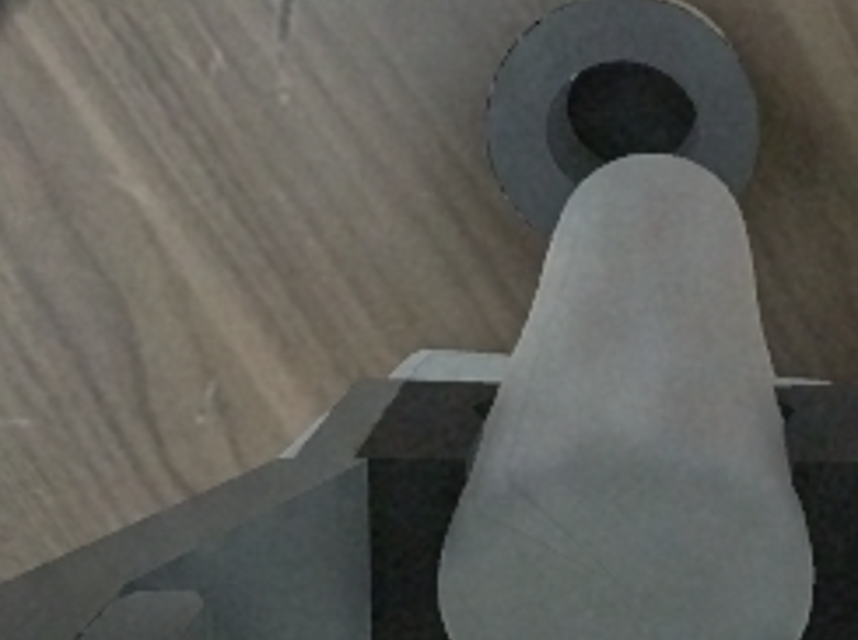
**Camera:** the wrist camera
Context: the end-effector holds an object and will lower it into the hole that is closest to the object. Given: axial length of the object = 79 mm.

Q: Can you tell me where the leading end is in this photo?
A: (652, 230)
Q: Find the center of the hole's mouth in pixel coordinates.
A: (622, 131)
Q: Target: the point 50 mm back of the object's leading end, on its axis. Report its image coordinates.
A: (641, 394)
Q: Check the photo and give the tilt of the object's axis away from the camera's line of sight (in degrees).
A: 22 degrees
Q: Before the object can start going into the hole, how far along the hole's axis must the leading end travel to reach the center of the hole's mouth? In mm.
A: Can't tell exactly from nearly end-on: about 31 to 50 mm. A look from the side would help.
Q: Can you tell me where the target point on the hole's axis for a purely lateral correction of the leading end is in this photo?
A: (608, 167)
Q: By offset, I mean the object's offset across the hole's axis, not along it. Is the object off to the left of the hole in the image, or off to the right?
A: It's off to the right.
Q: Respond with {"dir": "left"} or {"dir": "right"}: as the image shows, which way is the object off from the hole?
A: {"dir": "right"}
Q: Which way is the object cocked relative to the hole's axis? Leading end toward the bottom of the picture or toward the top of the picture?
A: up
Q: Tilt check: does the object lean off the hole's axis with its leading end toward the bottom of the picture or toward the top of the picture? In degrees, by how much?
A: up, 5 degrees
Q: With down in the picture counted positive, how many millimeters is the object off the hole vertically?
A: 11.3 mm
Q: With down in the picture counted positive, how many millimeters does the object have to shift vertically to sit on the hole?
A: -11.3 mm
